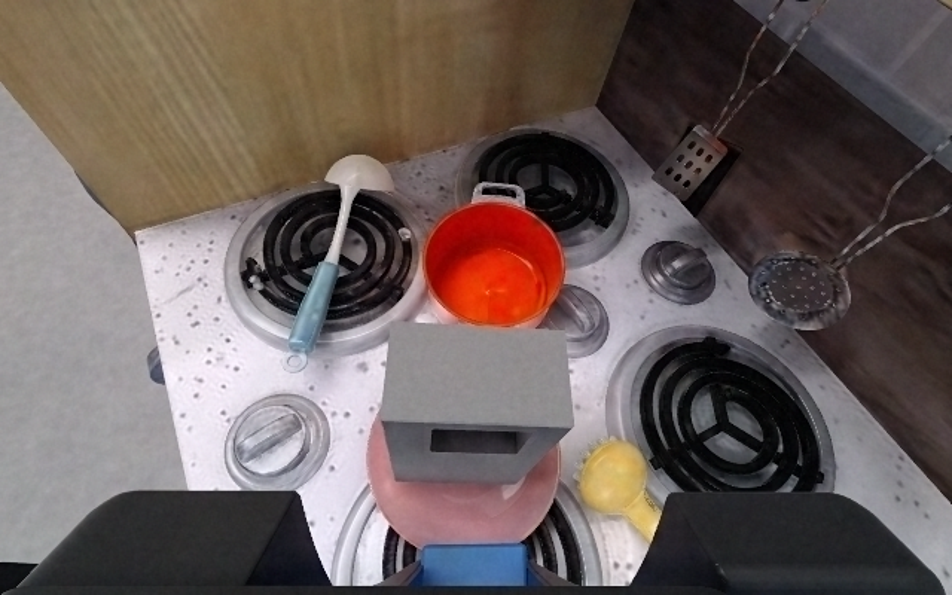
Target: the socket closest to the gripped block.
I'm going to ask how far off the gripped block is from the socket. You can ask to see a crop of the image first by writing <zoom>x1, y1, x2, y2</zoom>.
<zoom>360, 355, 600, 595</zoom>
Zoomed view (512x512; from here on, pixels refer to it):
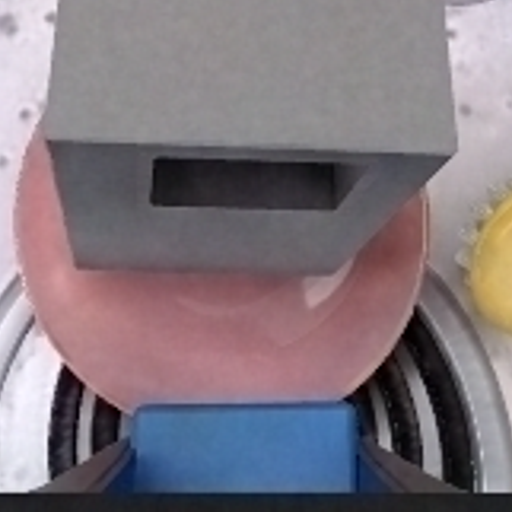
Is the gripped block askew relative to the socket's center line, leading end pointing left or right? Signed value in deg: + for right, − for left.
0
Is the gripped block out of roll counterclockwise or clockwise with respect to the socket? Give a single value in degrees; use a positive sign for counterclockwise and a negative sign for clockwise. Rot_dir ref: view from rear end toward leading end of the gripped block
12
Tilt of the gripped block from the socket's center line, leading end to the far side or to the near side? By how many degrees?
9° to the far side
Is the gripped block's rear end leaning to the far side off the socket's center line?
no
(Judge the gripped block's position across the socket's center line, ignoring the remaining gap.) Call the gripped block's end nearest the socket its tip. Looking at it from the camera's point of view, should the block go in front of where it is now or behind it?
behind
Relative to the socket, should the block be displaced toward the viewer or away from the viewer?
Away from the viewer
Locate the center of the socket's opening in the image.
(252, 186)
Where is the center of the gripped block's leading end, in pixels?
(253, 425)
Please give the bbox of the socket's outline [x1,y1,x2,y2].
[149, 156, 371, 211]
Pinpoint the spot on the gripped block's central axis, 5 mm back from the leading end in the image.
(253, 464)
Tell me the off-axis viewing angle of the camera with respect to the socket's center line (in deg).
76
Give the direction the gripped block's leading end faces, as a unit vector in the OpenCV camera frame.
[0.01, -0.77, 0.64]
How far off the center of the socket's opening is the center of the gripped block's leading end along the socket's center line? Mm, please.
35 mm
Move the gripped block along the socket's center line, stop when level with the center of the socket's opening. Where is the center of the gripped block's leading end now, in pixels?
(254, 181)
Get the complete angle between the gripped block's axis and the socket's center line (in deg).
9
